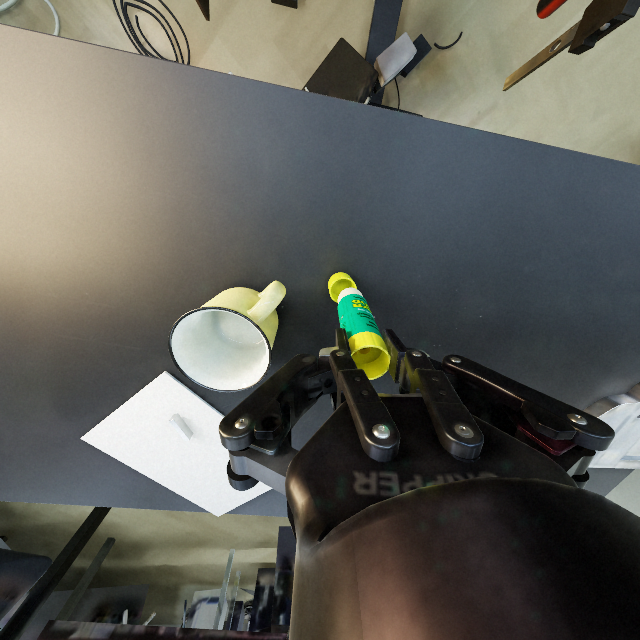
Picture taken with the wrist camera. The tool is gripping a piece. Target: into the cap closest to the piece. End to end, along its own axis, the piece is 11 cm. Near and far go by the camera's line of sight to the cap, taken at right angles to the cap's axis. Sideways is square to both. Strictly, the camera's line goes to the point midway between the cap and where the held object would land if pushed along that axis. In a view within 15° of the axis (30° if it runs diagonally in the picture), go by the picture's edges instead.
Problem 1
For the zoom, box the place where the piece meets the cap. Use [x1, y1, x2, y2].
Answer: [300, 240, 400, 340]
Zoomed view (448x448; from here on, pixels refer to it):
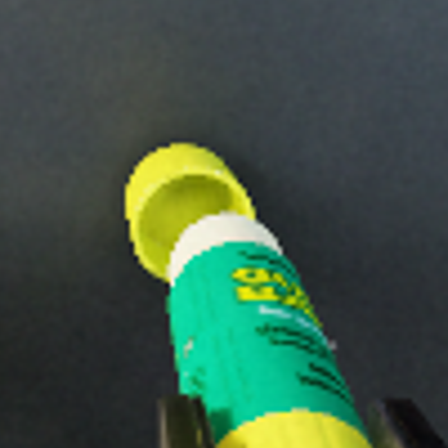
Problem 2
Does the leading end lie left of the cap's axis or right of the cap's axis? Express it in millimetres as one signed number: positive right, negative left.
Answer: 3.6
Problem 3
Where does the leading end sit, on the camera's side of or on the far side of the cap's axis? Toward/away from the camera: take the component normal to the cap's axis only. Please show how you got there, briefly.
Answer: Leading end at (223, 260), cap at (193, 228)
Gap along the axis ≈ 10.4 mm
Pushed straight in, it lands at (217, 247)
Its miss has a component of 27.5 px away from the camera
Scale that way ≈ 3.77 px/mm
Offset = 27.5 / 3.77 = 7.3 mm
=> far side
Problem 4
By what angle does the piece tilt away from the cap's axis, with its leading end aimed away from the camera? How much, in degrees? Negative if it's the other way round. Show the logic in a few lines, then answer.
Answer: If it were straight, the piece would be seen about 20° from end-on
It's seen about 24° from end-on
Its rear end leans 24 - 20 = 4° away from the camera, so its leading end points towards the camera
=> -4
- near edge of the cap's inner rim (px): (171, 179)
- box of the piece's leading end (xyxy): [172, 212, 274, 306]
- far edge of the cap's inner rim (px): (214, 275)
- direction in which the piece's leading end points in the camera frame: [0.00, -0.48, 0.88]
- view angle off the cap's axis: 18 degrees
